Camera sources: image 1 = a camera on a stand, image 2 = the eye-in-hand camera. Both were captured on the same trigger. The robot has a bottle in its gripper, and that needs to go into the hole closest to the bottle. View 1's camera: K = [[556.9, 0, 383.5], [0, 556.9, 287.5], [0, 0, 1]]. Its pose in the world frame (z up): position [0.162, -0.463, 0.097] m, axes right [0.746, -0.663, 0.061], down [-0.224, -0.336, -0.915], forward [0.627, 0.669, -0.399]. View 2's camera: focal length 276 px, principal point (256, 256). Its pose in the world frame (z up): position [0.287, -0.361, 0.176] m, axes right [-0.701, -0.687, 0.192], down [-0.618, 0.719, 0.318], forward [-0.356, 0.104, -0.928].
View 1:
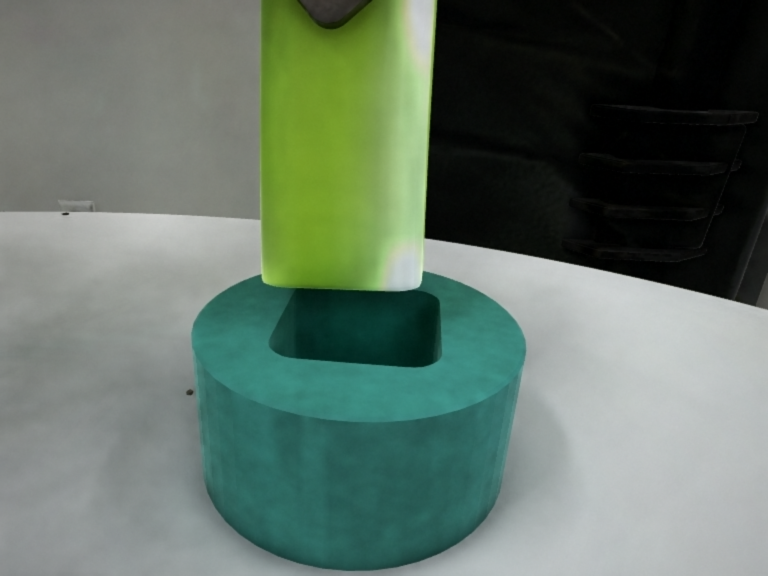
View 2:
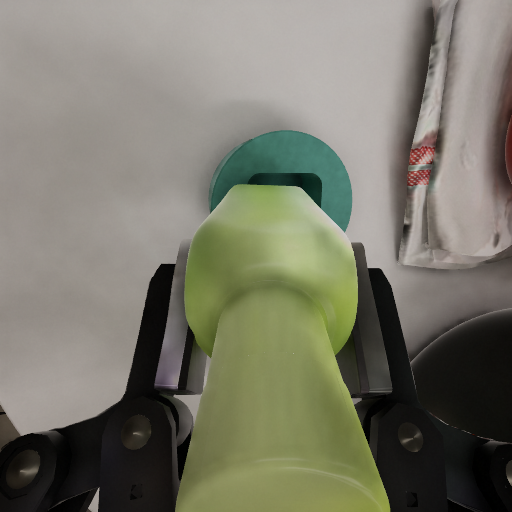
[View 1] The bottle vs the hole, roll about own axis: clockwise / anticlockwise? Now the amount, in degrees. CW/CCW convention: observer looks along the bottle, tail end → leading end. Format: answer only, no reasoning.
Clockwise, 2°

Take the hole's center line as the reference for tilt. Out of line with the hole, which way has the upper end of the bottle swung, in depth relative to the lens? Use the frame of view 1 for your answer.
Away from the lens

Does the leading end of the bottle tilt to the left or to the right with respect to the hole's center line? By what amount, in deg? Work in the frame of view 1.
Right, 2°

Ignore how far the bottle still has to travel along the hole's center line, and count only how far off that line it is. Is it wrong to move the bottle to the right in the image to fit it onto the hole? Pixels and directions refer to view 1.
No

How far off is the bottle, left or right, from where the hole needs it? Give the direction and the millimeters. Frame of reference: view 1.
3.5 mm left

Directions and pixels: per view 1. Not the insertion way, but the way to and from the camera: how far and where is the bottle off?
11.8 mm too far from the camera

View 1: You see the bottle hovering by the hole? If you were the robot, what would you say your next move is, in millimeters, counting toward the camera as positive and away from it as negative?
+11.8 mm
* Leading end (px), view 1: (349, 274)
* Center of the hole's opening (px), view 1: (361, 319)
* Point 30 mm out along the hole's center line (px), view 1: (368, 195)
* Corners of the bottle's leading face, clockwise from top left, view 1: (253, 287), (295, 260), (423, 265), (421, 293)
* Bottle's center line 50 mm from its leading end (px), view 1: (351, 64)
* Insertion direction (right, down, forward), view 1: [-0.06, 0.91, 0.40]
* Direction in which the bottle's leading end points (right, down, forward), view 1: [-0.02, 0.98, 0.20]
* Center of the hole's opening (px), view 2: (285, 210)
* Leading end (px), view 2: (266, 222)
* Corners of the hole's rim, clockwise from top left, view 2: (246, 173), (323, 172), (318, 242), (248, 247)
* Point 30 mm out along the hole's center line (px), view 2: (305, 222)
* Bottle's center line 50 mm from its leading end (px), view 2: (269, 261)
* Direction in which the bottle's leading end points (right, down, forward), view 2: [0.02, -0.37, 0.93]
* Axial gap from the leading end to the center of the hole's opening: 6.4 mm
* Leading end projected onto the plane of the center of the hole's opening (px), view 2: (263, 219)
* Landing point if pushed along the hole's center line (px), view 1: (348, 298)

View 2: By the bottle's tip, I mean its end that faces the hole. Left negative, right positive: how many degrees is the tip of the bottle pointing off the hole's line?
12°

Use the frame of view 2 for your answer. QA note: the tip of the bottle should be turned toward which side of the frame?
Left

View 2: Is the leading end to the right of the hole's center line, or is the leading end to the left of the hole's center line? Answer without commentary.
Left
